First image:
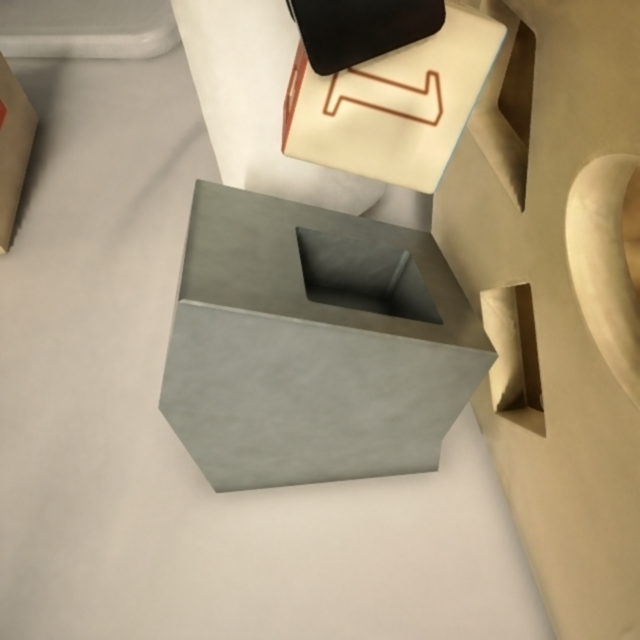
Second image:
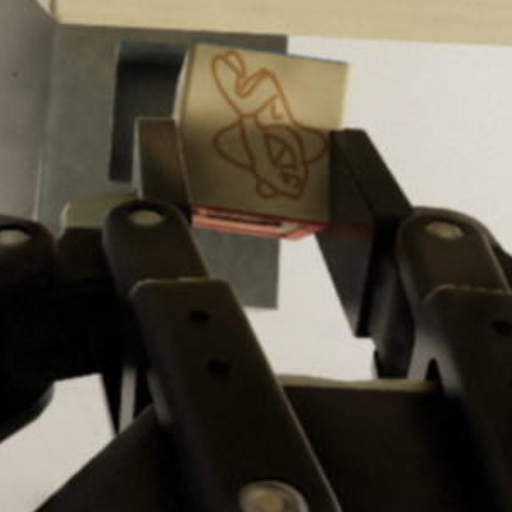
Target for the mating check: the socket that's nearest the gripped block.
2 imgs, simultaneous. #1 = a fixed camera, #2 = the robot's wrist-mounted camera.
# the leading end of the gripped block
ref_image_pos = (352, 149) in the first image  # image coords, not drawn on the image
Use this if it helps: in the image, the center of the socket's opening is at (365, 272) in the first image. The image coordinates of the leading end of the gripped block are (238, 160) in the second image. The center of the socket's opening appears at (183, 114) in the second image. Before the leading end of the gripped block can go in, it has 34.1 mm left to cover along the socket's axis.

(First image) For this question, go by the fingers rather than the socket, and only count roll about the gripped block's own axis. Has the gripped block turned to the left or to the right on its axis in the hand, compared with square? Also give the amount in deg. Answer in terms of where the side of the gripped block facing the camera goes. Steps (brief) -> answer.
Across its leading end, its midline runs from (281, 129) to (420, 167)
Square in the fingers, that would run from (281, 132) to (418, 164)
So it's rolled about 7° to the left
Final answer: Left, 7°
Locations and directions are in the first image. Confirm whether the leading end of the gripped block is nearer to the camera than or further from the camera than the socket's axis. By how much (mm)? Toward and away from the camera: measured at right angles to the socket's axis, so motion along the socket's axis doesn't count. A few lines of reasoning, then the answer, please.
The first image: leading end at (352, 149), socket at (365, 272)
The second image: leading end at (238, 160), socket at (183, 114)
Let g be the gap along the axis, d the offset away from the first image's camera, and s the offset to the right in the first image
s ≈ -13.2 mm
In the first image it looks 22.4 mm out along the axis: 0.88 g + 0.48 d + 0.02 s = 22.4
In the second image it looks 14.0 mm across the axis (right is positive): -1.0 d + 0.07 s = 14.0
Solving: g = 33.9 mm, d = -14.9 mm
Final answer: Nearer, 14.9 mm
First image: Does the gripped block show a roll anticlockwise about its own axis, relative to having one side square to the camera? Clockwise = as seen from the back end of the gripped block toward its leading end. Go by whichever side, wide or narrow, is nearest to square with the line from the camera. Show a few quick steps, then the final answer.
Across its leading end, its midline runs from (281, 129) to (420, 167)
Square to the camera, that would run from (282, 125) to (421, 172)
So it's rolled about 11° anticlockwise
Final answer: Yes
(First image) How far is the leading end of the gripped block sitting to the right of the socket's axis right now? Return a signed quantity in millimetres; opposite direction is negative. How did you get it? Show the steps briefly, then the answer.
Leading end at (352, 149), socket at (365, 272)
Gap along the axis ≈ 34.1 mm
Pushed straight in, it lands at (306, 281)
Its miss has a component of 51.9 px to the left
Scale that way ≈ 3.92 px/mm
Offset = 51.9 / 3.92 = 13.2 mm
Final answer: -13.2
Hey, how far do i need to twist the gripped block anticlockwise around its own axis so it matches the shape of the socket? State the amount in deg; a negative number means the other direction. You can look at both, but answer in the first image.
5
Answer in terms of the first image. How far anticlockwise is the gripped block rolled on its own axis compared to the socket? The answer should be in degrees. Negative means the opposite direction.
-5
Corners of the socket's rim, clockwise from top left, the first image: (294, 225), (410, 251), (444, 325), (307, 300)
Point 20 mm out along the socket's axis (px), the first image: (393, 206)
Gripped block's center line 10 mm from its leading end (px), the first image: (368, 100)
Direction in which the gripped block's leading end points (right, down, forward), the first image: [-0.27, 0.77, 0.58]
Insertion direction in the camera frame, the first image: [-0.30, 0.76, 0.57]
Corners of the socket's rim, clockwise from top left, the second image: (117, 39), (257, 49), (251, 190), (107, 180)
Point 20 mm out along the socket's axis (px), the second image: (190, 93)
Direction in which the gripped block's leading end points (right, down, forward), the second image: [-0.01, 0.13, 0.99]
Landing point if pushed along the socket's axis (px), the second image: (219, 186)
